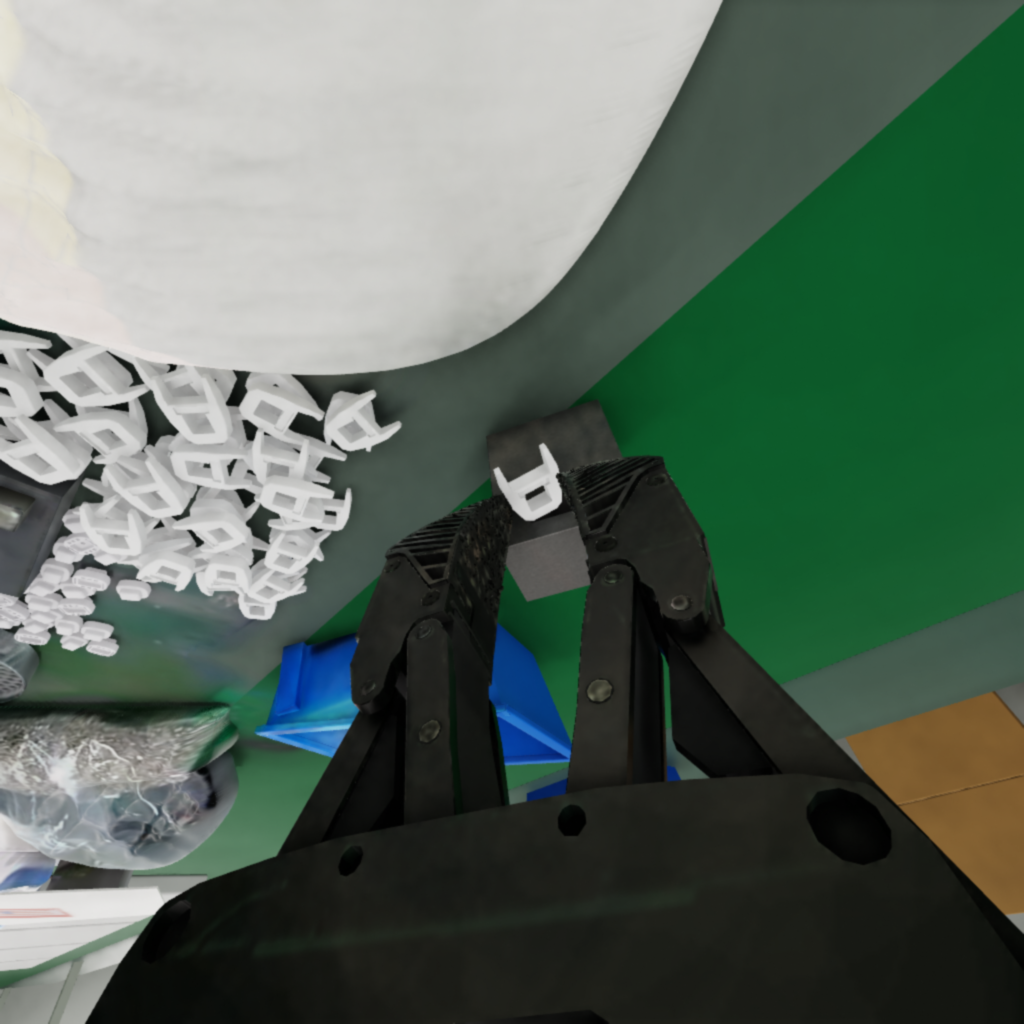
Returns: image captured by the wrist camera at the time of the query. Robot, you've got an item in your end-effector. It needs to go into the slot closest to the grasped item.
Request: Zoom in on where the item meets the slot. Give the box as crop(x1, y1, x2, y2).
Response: crop(450, 410, 620, 580)
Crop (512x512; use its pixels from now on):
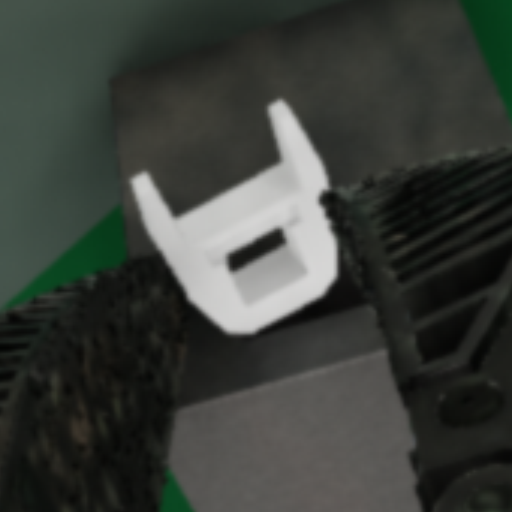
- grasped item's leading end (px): (278, 300)
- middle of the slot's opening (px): (315, 292)
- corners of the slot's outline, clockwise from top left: (224, 294), (396, 241), (411, 291), (232, 344)
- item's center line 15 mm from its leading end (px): (248, 231)
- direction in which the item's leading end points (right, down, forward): [0.30, 0.59, 0.75]
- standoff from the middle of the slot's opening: 1.5 mm
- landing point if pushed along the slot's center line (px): (280, 307)
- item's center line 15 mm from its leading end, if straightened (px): (247, 225)
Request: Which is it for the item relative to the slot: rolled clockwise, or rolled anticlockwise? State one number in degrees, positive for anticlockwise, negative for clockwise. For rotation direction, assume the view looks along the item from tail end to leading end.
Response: 15
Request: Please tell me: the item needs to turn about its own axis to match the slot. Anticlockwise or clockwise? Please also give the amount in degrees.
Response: 15 degrees clockwise
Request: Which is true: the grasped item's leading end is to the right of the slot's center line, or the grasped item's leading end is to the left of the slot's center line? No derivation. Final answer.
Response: left
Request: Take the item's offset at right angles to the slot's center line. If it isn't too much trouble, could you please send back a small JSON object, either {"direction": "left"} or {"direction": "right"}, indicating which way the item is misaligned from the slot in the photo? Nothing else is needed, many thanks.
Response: {"direction": "left"}
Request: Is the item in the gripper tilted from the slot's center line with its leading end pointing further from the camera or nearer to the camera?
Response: further
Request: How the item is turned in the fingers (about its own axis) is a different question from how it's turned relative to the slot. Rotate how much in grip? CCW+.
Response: -15°
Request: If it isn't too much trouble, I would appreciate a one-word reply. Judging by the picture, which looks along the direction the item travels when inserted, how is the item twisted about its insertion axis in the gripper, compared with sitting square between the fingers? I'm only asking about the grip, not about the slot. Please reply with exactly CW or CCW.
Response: CCW
